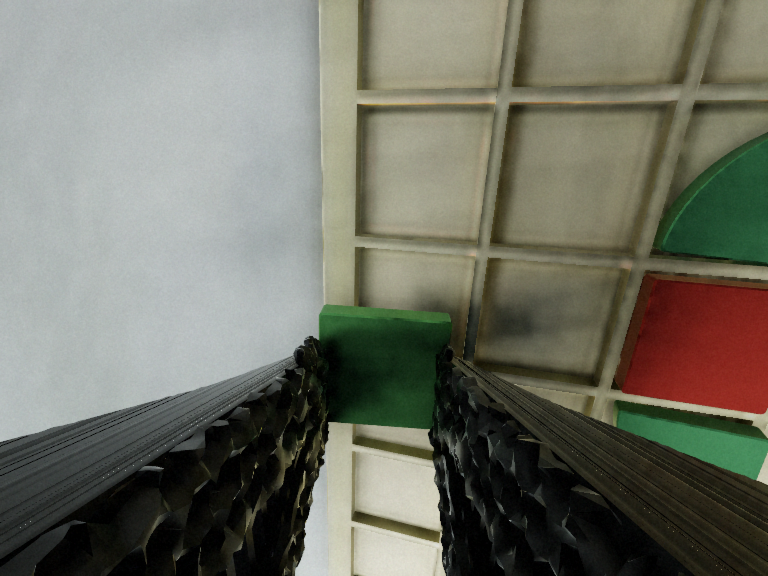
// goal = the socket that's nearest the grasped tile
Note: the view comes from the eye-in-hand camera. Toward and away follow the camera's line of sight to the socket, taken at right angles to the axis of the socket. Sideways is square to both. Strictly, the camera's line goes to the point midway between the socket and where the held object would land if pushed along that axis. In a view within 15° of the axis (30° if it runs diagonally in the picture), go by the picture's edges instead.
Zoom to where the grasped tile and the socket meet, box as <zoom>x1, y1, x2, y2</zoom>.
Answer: <zoom>220, 180, 530, 490</zoom>
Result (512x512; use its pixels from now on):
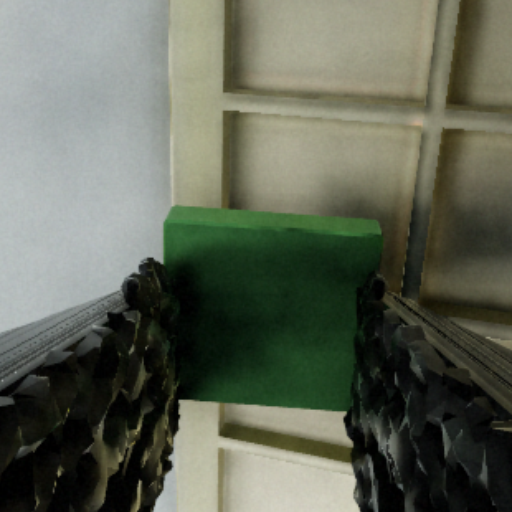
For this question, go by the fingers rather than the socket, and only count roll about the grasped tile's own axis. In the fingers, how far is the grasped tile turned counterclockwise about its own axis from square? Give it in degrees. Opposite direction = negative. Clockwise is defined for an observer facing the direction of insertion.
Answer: -2
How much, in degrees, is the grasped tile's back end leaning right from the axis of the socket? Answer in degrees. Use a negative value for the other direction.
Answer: 11
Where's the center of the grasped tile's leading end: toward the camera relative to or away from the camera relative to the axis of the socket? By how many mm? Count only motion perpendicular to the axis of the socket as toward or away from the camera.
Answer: away, 10 mm
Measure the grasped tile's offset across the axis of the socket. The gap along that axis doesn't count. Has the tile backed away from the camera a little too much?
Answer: Yes
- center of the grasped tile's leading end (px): (268, 302)
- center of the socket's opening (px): (312, 211)
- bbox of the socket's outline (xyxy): [219, 107, 423, 311]
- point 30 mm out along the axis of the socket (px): (258, 324)
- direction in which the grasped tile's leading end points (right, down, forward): [0.03, -0.34, 0.94]
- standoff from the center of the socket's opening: 11 mm
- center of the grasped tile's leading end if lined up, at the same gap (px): (297, 244)
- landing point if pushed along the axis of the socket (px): (286, 263)
